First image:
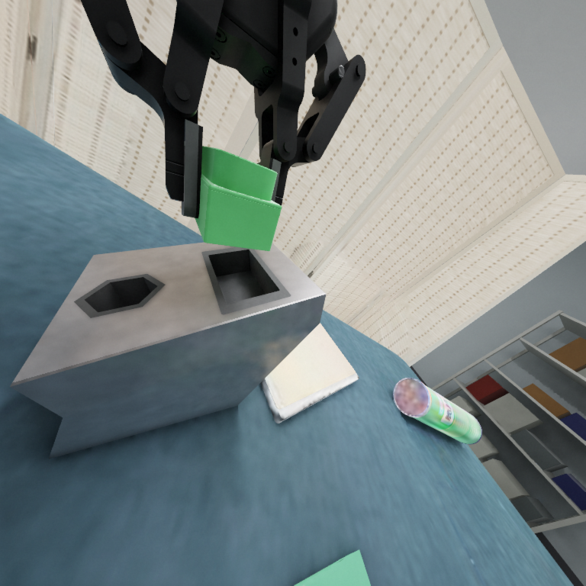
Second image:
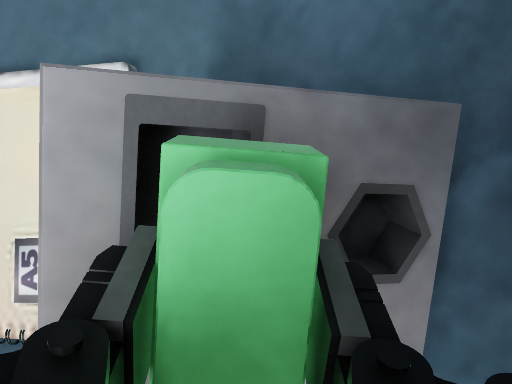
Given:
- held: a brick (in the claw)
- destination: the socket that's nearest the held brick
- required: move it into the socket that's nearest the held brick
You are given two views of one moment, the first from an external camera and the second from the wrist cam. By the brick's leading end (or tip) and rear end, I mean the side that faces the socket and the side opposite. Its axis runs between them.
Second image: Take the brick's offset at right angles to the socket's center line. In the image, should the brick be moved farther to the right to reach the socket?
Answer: No
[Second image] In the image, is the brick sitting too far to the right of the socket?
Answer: Yes
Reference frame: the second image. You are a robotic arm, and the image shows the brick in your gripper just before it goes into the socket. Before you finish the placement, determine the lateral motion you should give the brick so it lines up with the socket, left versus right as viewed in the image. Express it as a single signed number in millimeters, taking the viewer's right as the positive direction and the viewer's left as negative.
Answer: -5.2 mm
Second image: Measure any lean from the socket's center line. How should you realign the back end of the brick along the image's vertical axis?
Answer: Tilt it down
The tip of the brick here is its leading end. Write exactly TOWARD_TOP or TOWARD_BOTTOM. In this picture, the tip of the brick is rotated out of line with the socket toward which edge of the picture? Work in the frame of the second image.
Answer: TOWARD_BOTTOM
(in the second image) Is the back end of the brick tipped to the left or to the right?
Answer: left
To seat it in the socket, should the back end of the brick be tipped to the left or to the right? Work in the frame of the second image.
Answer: right
